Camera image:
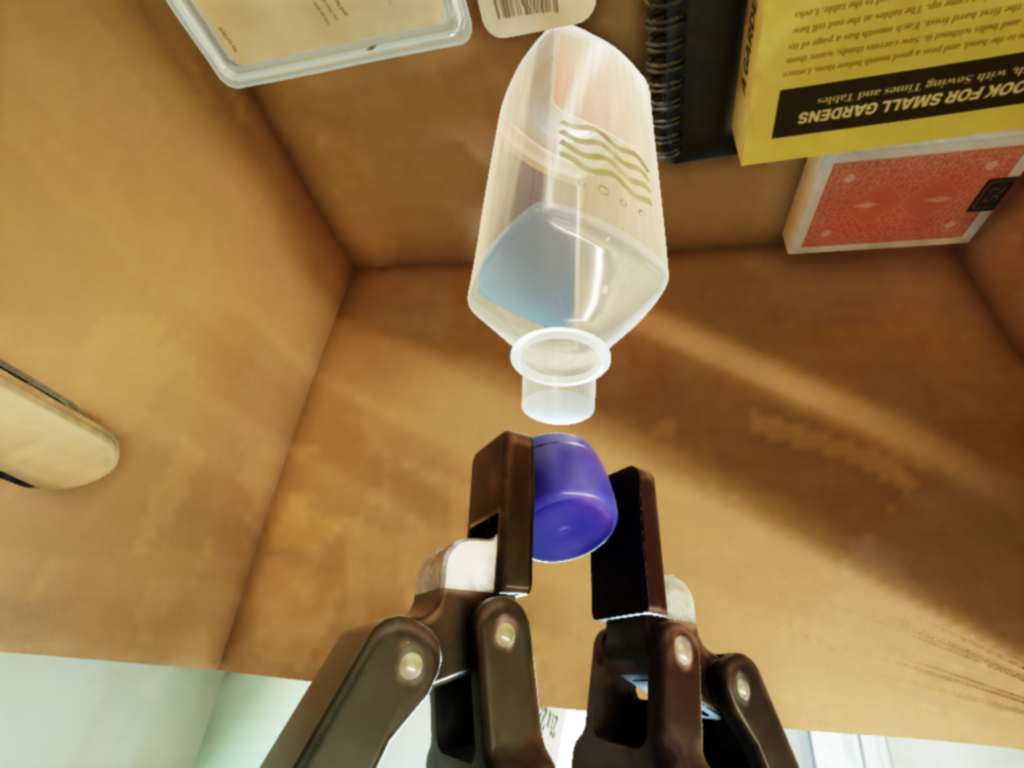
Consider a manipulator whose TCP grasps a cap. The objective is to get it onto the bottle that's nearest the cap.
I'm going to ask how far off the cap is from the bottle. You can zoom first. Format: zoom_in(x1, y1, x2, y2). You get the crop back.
zoom_in(440, 350, 690, 600)
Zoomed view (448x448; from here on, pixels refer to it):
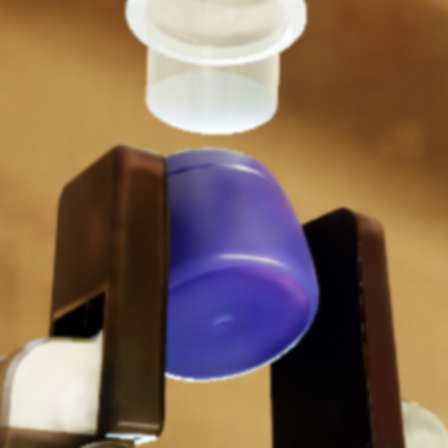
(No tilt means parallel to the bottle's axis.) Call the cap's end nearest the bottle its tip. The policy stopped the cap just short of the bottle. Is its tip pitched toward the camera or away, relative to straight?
Its tip is pitched away from the camera.
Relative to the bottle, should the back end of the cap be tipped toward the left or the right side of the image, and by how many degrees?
Toward the left side, 15 degrees
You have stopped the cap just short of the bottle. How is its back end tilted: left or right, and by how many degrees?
Right, 15°
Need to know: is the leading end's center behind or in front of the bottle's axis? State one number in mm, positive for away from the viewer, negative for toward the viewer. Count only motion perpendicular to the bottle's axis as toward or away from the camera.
0.0
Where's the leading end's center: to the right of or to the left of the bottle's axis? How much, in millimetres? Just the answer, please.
Left, 2.2 mm
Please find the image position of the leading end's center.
(192, 214)
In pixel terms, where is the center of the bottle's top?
(210, 104)
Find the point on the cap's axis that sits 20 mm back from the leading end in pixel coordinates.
(221, 314)
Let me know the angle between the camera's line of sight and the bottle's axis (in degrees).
61°
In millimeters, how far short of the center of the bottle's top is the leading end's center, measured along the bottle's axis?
20.6 mm
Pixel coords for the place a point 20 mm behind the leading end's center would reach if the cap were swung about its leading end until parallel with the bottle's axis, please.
(185, 339)
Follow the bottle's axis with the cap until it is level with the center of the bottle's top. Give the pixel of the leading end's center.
(197, 104)
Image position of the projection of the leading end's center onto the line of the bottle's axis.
(205, 215)
